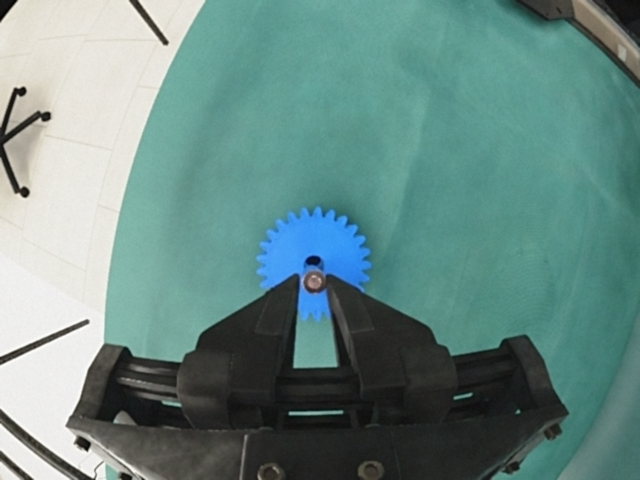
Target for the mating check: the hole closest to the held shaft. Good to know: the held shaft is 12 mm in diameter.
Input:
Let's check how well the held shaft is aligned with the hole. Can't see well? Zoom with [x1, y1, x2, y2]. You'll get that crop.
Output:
[280, 230, 380, 330]
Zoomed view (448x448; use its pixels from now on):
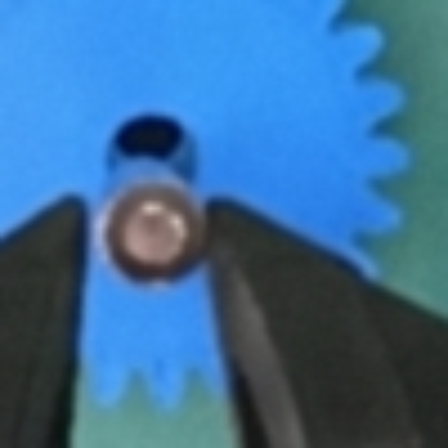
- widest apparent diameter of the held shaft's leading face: 84 px
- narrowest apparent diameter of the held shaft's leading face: 83 px
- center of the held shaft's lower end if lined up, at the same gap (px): (155, 172)
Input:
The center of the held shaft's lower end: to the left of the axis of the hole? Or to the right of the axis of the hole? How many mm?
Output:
left, 2 mm
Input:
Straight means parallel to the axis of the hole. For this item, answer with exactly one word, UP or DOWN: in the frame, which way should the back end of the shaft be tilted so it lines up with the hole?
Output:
DOWN
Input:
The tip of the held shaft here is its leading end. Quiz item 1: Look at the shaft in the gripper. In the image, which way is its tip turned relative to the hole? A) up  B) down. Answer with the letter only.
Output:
B
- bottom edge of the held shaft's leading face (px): (141, 241)
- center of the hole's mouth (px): (152, 158)
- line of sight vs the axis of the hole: 7°
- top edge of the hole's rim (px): (152, 114)
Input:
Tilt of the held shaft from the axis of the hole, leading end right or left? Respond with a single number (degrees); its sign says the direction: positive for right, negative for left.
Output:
-1
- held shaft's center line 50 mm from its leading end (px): (153, 234)
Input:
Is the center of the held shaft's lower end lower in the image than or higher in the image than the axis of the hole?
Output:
lower
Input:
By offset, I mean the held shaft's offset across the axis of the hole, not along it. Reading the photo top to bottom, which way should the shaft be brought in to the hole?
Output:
Toward the top
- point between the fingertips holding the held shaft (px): (146, 218)
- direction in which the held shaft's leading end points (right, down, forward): [-0.05, 0.04, 1.00]
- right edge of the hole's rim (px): (196, 158)
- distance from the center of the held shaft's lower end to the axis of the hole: 4 mm
